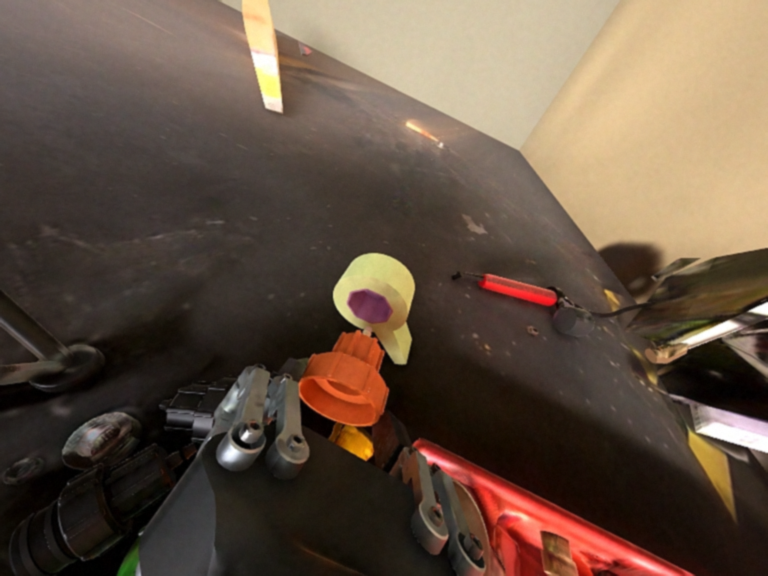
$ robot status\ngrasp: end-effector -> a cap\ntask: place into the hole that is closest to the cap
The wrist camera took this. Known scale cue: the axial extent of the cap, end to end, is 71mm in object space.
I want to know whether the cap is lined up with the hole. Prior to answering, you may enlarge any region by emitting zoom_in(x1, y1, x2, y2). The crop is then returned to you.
zoom_in(250, 220, 450, 420)
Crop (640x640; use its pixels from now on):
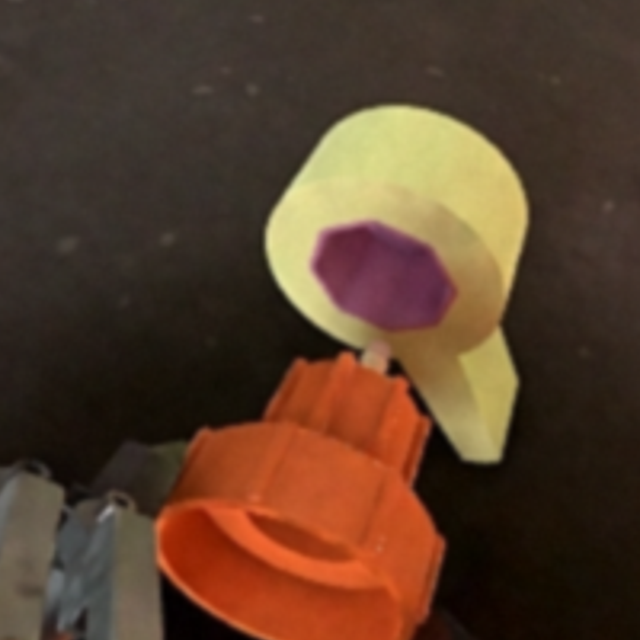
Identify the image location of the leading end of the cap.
(380, 347)
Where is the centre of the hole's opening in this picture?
(381, 279)
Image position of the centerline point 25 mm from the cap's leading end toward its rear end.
(351, 415)
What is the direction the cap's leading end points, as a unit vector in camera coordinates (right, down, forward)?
[0.26, -0.57, 0.78]
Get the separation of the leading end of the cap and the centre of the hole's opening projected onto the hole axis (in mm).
18.5
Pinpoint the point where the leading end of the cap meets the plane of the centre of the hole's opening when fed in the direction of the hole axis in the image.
(400, 301)
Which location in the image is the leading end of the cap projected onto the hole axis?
(360, 324)
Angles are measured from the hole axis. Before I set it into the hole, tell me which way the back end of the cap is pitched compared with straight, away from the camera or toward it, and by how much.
Toward the camera by 4°
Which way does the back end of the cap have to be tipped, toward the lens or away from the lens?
Away from the lens
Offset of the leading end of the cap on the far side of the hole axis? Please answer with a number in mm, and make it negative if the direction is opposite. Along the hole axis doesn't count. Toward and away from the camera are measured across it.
+5.9
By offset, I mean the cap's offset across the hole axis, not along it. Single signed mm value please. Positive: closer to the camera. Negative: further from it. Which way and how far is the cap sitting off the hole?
-5.9
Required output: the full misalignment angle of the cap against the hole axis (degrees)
4
